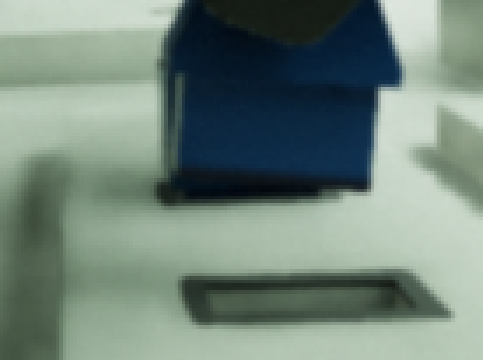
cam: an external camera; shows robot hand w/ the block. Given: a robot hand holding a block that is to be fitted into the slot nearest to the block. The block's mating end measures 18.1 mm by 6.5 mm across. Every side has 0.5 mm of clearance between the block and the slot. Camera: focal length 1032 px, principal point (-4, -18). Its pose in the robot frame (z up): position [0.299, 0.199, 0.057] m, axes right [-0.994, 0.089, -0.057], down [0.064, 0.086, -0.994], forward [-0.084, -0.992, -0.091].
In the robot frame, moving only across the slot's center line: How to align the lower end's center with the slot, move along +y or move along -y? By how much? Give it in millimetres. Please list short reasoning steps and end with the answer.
Move right ≈ 3.4 mm, along [-0.94, 0.34, 0.00]
Move farther from the camera ≈ 0.4 mm, along [-0.34, -0.94, 0.00]
y: 3.4 × 0.34 + 0.4 × -0.94 = 0.8 mm
Answer: 0.8 mm +y

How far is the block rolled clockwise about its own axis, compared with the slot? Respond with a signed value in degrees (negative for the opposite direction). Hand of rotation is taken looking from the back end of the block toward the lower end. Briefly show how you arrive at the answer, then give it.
Across its lower end, its midline runs from (173, 169) to (361, 183)
Matched to the slot, that would run from (173, 170) to (361, 183)
So it's rolled about 1° clockwise
Answer: 1

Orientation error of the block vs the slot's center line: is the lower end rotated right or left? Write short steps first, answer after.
Lower end at (266, 176)
10 mm back along its center line: (274, 76)
If it were straight, that would be at (263, 76)
The difference has a component of 11.3 px right
At about 10.64 px/mm, that's 11.3 / 10.64 = 1.1 mm
Its back end leans asin(1.1 / 10) = 6° that way, so its lower end points left
Answer: Left

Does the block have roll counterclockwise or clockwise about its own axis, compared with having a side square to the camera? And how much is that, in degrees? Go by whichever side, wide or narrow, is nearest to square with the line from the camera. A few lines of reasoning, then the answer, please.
Across its lower end, its midline runs from (173, 169) to (361, 183)
Square to the camera, that would run from (173, 165) to (364, 188)
So it's rolled about 11° counterclockwise
Answer: 11° counterclockwise

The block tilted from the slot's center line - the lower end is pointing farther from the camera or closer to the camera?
Closer

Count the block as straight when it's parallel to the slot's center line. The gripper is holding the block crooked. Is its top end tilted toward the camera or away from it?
away

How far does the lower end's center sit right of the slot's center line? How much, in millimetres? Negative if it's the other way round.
-3.4

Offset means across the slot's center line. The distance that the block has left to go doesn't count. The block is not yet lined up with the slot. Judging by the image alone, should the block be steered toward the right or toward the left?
Toward the right

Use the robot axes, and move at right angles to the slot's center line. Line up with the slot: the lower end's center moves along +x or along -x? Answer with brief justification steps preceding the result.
Move right ≈ 3.4 mm, along [-0.94, 0.34, 0.00]
Move farther from the camera ≈ 0.4 mm, along [-0.34, -0.94, 0.00]
x: 3.4 × -0.94 + 0.4 × -0.34 = -3.3 mm
Answer: -x

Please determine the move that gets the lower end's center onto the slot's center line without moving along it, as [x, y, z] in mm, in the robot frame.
[-3.3, 0.8, 0.0]
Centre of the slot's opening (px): (306, 295)
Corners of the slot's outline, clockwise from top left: (202, 284), (394, 278), (419, 308), (212, 314)
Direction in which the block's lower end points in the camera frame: [-0.05, 0.99, 0.09]
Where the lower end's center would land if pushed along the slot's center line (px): (270, 295)
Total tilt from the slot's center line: 6°
